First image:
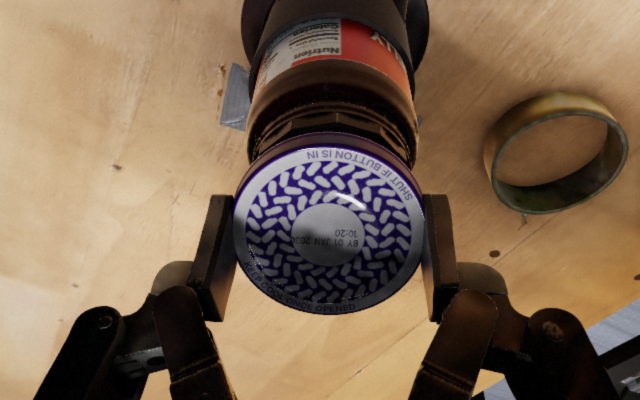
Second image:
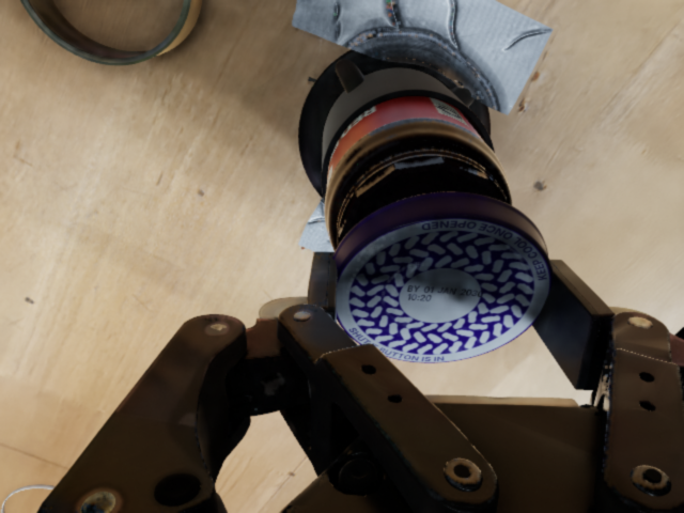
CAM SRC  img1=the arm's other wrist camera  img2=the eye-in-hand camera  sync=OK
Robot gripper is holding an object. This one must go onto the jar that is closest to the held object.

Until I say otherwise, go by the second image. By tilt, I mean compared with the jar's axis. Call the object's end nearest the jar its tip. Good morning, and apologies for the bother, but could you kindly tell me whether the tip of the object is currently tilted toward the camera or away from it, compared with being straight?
Toward
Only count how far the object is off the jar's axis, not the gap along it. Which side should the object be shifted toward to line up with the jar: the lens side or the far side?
the lens side
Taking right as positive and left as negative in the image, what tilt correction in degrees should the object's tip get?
-5°
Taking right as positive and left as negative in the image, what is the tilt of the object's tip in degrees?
5°
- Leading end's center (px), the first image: [328, 223]
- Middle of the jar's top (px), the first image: [330, 189]
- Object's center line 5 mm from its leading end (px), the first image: [328, 230]
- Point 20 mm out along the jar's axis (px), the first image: [330, 228]
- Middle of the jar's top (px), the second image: [426, 247]
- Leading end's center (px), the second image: [436, 276]
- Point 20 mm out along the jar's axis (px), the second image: [435, 277]
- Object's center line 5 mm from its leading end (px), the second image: [438, 288]
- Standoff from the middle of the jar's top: 18.3 mm
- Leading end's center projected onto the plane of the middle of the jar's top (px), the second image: [428, 249]
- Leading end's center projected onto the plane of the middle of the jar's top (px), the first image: [329, 188]
